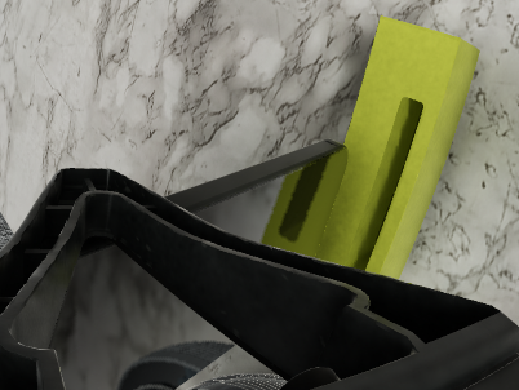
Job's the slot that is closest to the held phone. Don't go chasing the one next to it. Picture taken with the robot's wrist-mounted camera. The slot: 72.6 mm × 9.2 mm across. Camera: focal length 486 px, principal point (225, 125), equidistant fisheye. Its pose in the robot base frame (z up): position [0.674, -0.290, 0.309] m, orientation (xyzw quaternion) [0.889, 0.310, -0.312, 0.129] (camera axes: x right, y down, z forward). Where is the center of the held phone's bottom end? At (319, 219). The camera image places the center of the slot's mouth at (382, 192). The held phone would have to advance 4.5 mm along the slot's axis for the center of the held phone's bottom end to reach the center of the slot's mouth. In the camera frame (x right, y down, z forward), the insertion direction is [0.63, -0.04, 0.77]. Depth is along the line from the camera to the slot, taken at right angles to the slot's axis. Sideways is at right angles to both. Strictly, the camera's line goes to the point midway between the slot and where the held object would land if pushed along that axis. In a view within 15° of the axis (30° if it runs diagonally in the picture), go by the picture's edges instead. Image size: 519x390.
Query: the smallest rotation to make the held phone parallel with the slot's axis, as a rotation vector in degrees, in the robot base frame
[-4, -4, 0]
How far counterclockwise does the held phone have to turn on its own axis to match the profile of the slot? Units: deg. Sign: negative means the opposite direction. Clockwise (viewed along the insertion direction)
2
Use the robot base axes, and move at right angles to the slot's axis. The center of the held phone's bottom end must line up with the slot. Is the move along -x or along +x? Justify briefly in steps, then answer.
Move toward the bottom of the picture ≈ 0.0 mm, along [0.91, -0.42, 0.00]
Move to the far side ≈ -27.0 mm, along [-0.42, -0.91, 0.00]
x: 0.0 × 0.91 + -27.0 × -0.42 = 11.3 mm
Answer: +x
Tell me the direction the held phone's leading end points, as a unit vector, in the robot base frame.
[-0.08, 0.07, -0.99]
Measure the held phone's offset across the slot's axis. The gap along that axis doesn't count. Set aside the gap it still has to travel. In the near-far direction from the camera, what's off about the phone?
It's too far from the camera.
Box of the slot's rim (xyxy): [341, 95, 424, 280]
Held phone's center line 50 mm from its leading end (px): (245, 266)
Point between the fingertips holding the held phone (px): (74, 328)
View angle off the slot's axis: 23°
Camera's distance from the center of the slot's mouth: 18.4 cm
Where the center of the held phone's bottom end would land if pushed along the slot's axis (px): (325, 217)
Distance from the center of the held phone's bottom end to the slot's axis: 27.0 mm
